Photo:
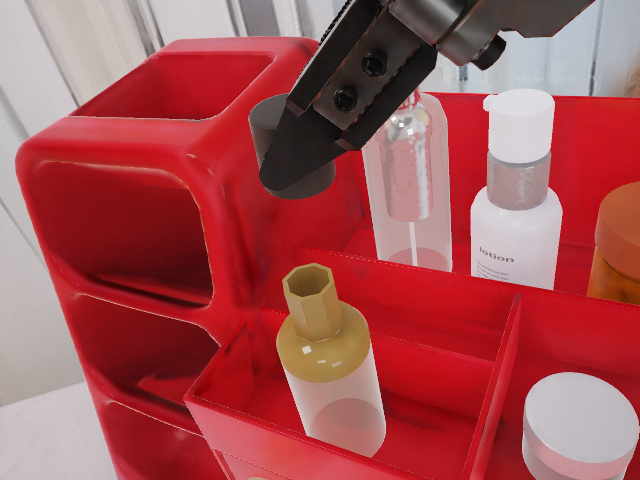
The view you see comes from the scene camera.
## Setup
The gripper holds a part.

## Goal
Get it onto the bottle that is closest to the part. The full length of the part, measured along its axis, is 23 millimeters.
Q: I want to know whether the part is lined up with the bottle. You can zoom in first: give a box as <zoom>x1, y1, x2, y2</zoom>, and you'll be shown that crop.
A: <zoom>210, 120, 440, 350</zoom>
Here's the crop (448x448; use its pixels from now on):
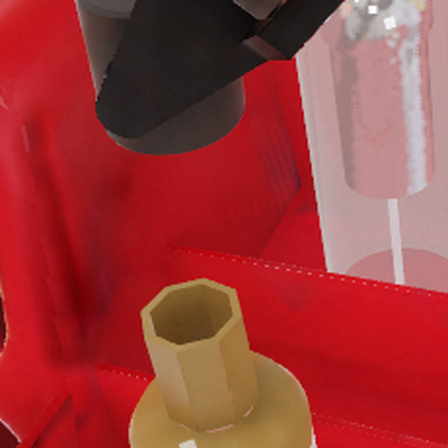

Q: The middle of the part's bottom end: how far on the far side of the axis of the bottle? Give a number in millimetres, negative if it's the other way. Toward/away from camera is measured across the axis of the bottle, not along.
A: +8.5

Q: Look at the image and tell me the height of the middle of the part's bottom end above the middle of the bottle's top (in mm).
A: 32.5 mm

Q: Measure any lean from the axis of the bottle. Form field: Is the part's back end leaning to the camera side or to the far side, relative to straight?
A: The back end leans 2° to the camera side.

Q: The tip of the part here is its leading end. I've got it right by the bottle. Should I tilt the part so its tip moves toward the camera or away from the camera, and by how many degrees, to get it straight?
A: Tip toward the camera, 2°

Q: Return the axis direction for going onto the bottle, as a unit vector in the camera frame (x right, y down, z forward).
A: [0.18, 0.77, 0.61]

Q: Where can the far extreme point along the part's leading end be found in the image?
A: (165, 79)

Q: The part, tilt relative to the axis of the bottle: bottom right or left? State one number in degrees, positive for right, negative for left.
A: -3

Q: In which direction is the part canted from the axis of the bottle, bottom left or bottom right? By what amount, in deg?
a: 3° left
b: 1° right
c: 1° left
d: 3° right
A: a

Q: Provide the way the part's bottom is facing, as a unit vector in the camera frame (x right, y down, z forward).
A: [0.12, 0.76, 0.64]

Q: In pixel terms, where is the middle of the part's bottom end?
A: (174, 115)

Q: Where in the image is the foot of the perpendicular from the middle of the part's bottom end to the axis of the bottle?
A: (149, 153)

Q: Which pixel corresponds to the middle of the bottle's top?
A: (191, 314)

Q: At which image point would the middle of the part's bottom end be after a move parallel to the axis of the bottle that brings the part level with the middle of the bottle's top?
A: (212, 274)

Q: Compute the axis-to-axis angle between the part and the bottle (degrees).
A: 4°

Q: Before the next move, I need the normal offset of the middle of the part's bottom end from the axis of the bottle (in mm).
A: 9.9 mm
